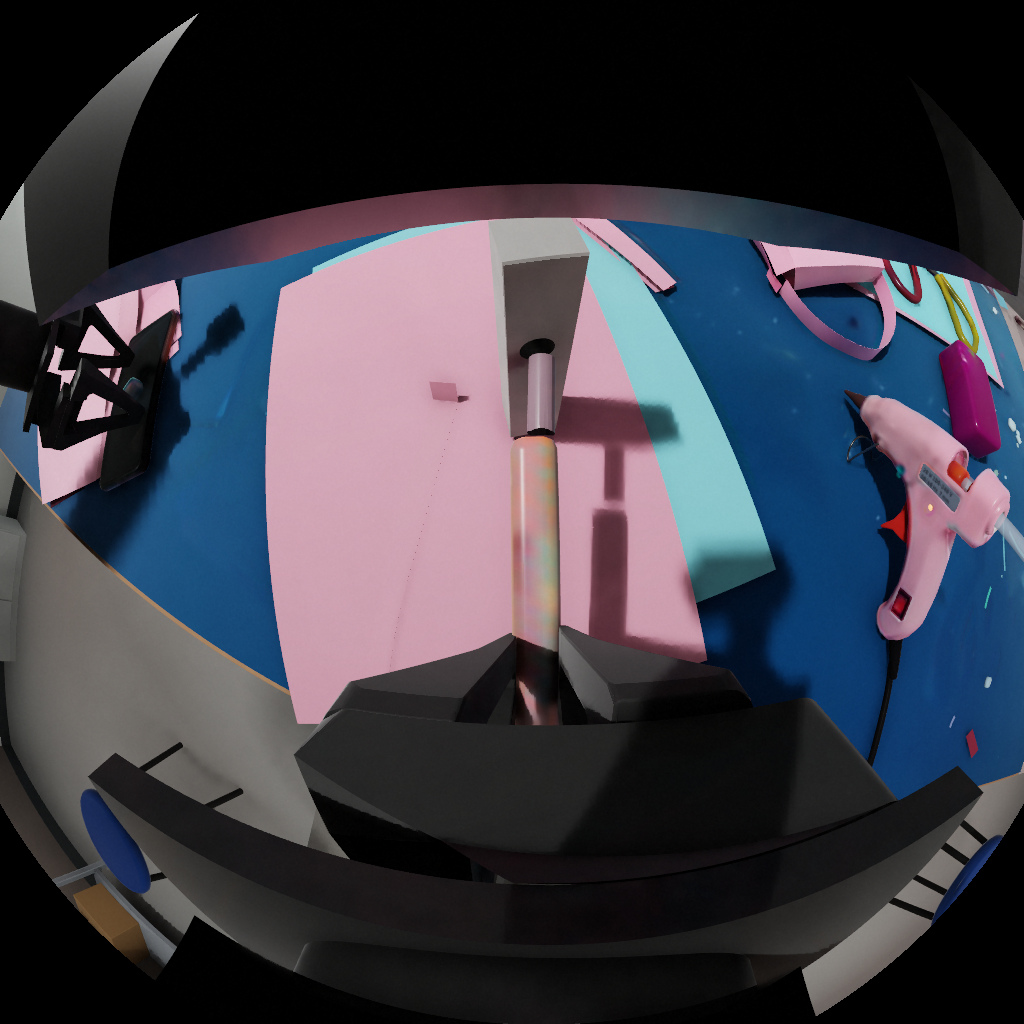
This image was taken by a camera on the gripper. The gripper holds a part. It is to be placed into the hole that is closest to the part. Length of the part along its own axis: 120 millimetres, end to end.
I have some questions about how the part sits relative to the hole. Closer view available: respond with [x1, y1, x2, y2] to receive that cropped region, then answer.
[480, 320, 620, 460]
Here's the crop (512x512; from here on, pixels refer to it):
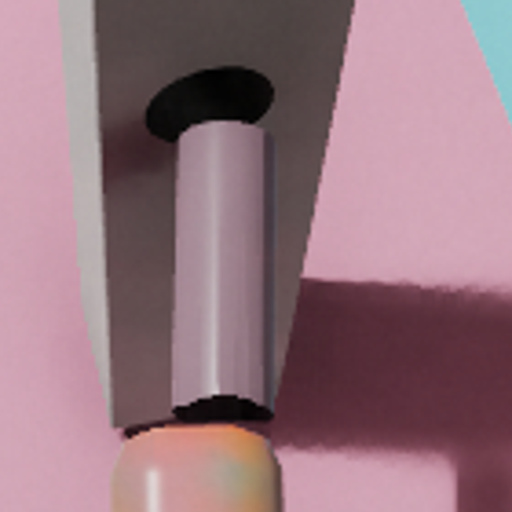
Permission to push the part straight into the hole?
No. Tilt the part's rear end 13.4° to the right and 4.9° toward the viewer, pivoting on its leading end. Then guide it straight in.
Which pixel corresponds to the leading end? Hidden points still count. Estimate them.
(226, 141)
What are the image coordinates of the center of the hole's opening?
(209, 106)
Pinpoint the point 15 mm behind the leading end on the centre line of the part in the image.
(231, 293)
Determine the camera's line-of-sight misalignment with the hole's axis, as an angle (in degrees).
55.7
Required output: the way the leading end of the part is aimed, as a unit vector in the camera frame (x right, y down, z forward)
[0.00, -1.00, 0.10]
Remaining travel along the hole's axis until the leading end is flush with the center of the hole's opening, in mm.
4.0 mm
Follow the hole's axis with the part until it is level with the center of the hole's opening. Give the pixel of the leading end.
(215, 107)
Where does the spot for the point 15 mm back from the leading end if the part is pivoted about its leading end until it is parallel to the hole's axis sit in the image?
(268, 280)
